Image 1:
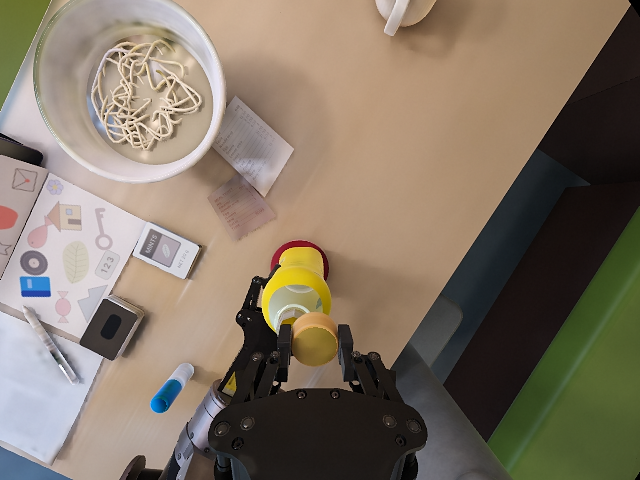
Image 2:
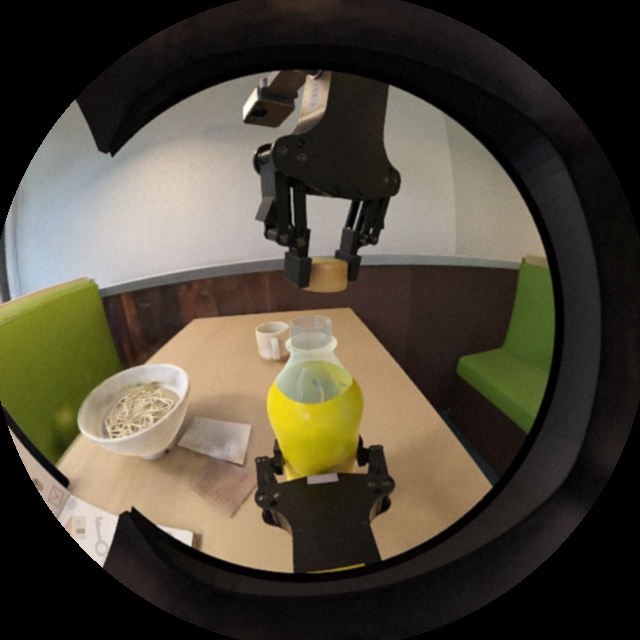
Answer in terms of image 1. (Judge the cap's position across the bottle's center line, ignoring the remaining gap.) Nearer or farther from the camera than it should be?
nearer
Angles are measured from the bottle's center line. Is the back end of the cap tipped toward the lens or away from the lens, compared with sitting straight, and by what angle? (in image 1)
Away from the lens, 7°
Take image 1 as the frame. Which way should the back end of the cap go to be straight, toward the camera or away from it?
Toward the camera, by 7°.
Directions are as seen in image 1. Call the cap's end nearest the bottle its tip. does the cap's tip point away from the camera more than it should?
no
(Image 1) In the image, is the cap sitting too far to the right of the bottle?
Yes
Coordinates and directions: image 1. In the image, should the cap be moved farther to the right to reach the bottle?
No
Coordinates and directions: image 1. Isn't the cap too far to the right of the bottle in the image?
Yes
